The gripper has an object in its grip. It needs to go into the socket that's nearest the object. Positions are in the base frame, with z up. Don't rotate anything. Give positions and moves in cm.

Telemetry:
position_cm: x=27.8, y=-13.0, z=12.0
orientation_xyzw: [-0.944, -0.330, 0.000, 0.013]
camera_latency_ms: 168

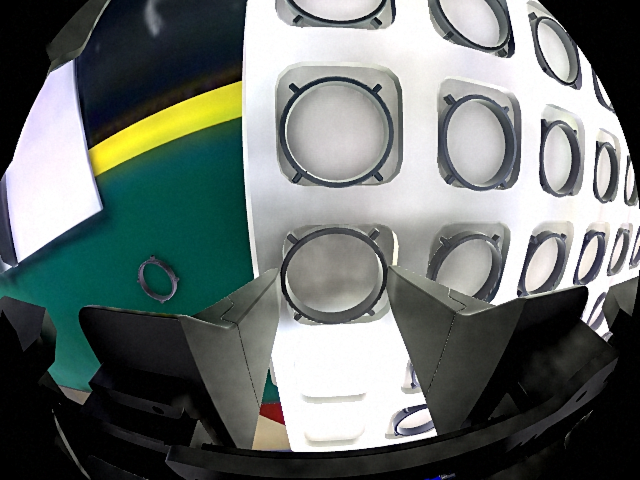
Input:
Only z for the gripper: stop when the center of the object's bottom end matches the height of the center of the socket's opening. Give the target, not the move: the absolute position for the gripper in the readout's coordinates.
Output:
x=27.8, y=-13.0, z=11.8
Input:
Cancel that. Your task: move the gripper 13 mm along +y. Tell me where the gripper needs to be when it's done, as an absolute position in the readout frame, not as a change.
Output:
x=27.8, y=-11.7, z=12.0
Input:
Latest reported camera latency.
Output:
168 ms
